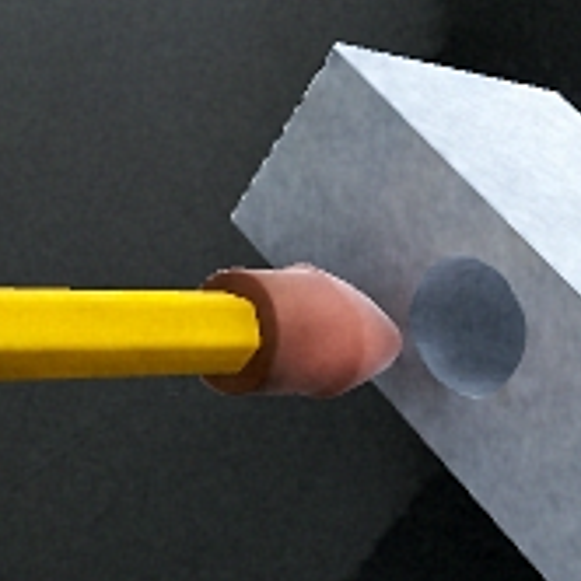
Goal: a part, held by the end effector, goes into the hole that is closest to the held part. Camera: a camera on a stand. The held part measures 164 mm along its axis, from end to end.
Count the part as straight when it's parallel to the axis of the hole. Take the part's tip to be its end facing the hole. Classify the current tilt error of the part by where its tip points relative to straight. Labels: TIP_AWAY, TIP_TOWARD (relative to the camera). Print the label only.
TIP_AWAY

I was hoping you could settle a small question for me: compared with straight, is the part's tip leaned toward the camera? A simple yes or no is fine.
No

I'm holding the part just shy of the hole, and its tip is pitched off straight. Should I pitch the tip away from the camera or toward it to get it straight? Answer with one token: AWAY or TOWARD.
TOWARD

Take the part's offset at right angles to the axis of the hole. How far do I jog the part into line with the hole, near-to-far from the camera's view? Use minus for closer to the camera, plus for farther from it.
-10.5 mm

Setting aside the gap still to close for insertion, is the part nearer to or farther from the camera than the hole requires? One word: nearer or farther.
farther

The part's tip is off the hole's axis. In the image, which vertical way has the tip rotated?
Up

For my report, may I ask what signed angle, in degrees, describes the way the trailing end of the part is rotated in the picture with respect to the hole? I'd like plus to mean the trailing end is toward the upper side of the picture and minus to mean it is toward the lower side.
-2°

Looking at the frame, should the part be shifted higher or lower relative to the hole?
Higher

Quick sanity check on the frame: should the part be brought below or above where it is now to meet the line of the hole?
Above
